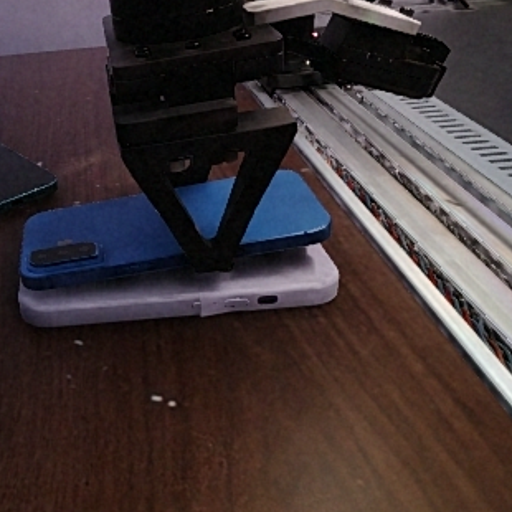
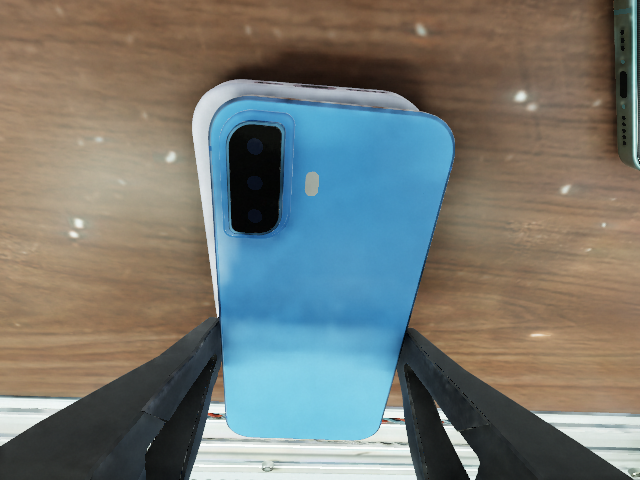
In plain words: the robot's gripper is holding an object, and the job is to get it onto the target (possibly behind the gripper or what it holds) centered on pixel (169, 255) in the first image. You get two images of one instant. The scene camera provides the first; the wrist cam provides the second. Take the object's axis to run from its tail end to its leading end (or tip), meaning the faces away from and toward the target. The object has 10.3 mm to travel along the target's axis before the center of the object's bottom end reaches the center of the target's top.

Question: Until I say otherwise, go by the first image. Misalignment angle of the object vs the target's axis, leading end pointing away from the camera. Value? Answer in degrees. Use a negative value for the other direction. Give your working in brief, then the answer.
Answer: If it were straight, the object would be seen about 62° from end-on
It's seen about 61° from end-on
Its tail end leans 62 - 61 = 1° towards the camera, so its leading end points away from the camera
=> +1
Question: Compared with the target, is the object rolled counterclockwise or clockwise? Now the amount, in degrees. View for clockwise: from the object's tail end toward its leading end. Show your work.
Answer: Across its leading end, its midline runs from (24, 257) to (315, 207)
Matched to the target, that would run from (24, 259) to (314, 206)
So it's rolled about 1° clockwise
=> 1° clockwise
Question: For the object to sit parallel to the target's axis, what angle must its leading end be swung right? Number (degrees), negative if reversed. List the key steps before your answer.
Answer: Leading end at (167, 233)
10 mm back along its center line: (164, 215)
If it were straight, that would be at (166, 215)
The difference has a component of 2.1 px left
At about 2.04 px/mm, that's 2.1 / 2.04 = 1.0 mm
Its tail end leans asin(1.0 / 10) = 6° that way, so its leading end points right
=> -6
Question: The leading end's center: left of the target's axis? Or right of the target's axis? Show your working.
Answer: Leading end at (167, 233), target at (169, 255)
Gap along the axis ≈ 10.3 mm
Pushed straight on, it lands at (167, 251)
Its miss has a component of 2.1 px left
Scale that way ≈ 2.0 px/mm
Offset = 2.1 / 2.0 = 1.0 mm
=> left
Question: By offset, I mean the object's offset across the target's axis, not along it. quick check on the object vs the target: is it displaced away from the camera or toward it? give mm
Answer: away from the camera, 5.1 mm
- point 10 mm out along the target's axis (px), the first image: (169, 238)
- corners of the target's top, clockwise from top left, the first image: (24, 235), (298, 210), (348, 281), (16, 309)
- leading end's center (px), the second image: (315, 305)
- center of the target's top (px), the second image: (302, 287)
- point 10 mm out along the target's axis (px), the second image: (302, 304)
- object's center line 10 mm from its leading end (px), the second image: (315, 322)
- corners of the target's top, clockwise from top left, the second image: (183, 80), (440, 101), (364, 394), (226, 391)
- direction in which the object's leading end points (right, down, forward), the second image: [-0.02, -0.45, 0.89]
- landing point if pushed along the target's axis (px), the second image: (315, 287)
